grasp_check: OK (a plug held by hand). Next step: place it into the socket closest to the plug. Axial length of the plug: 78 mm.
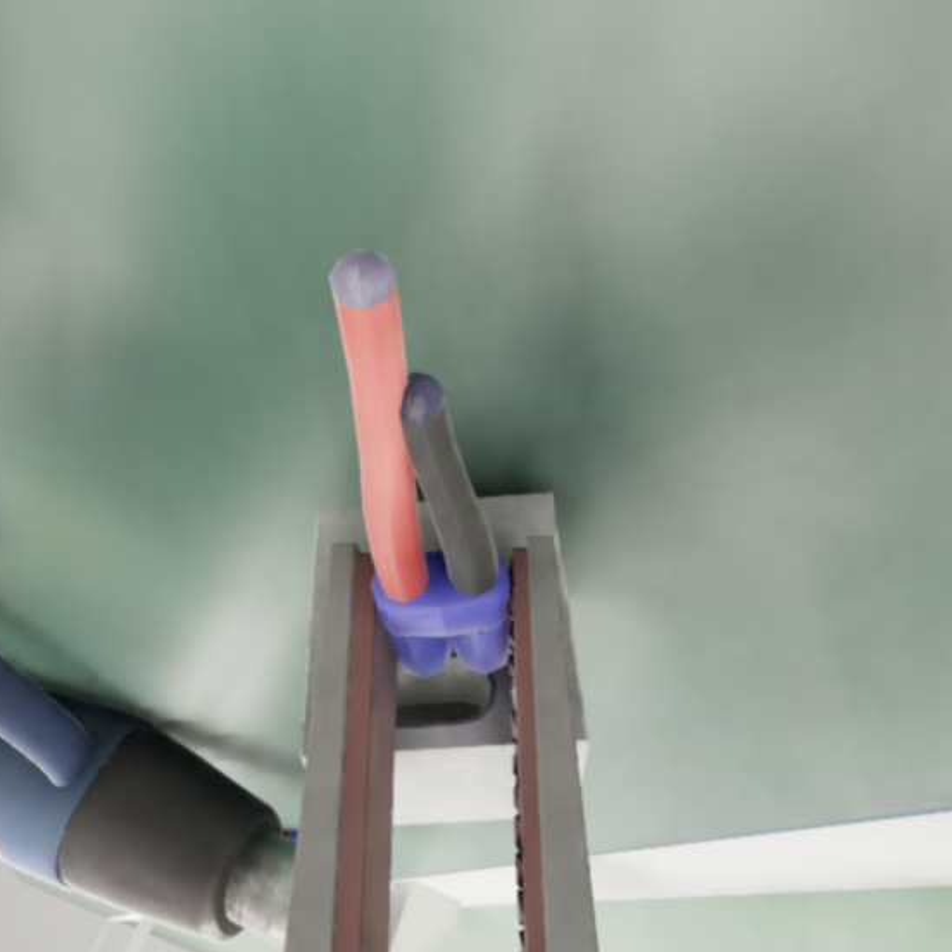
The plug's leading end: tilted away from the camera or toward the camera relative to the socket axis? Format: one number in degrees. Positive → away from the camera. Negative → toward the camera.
2.5

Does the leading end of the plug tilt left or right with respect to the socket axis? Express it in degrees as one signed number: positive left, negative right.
-1.7

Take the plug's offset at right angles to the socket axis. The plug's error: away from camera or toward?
Away from the camera.

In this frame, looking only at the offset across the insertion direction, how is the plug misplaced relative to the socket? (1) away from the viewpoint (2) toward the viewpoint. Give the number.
1
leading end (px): [454, 651]
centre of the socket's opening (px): [426, 690]
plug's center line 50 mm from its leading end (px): [416, 464]
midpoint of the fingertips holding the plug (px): [448, 572]
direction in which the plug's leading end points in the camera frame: [0.10, 0.57, 0.81]
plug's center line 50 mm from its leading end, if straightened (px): [427, 446]
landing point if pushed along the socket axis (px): [454, 655]
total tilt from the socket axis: 3.1 degrees
